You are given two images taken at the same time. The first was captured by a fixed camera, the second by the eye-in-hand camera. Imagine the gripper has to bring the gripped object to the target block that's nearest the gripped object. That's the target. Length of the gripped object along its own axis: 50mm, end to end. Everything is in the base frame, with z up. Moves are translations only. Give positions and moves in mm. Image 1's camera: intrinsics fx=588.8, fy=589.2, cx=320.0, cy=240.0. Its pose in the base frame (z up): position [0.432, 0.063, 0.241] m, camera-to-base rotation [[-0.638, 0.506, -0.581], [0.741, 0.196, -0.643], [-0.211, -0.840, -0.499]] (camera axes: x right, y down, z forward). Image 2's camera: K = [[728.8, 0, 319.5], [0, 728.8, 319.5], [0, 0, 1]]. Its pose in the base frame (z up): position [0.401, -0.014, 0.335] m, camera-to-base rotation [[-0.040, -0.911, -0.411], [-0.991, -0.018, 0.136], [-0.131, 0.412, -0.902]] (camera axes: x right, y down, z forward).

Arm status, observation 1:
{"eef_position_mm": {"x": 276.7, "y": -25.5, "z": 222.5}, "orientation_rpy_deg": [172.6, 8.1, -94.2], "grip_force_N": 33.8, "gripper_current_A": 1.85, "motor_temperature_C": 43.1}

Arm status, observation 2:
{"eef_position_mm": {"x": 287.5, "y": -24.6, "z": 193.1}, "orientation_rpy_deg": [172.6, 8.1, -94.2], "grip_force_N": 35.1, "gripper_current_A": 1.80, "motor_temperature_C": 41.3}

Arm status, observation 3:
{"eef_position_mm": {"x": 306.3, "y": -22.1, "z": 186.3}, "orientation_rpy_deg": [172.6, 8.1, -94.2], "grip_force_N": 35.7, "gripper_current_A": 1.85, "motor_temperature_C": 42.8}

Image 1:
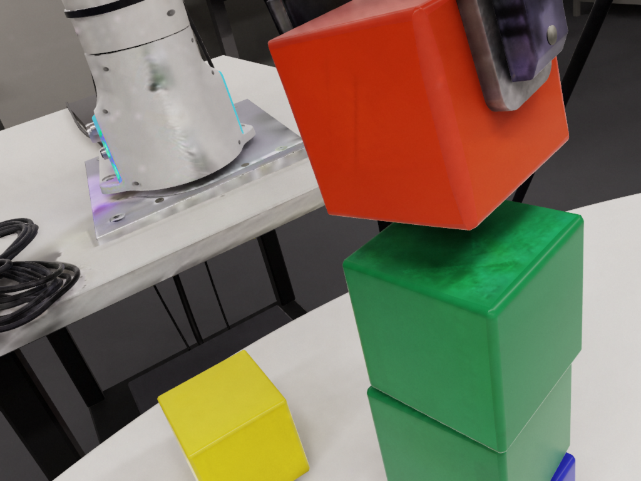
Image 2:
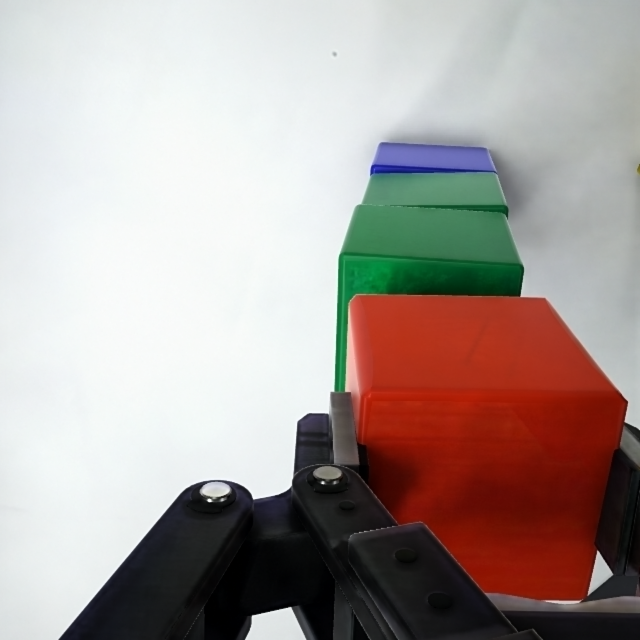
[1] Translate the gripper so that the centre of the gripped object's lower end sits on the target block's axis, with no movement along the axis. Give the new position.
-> {"x": 309.6, "y": -17.5, "z": 186.3}
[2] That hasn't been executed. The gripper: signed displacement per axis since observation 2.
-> {"x": 18.8, "y": 2.5, "z": -6.8}
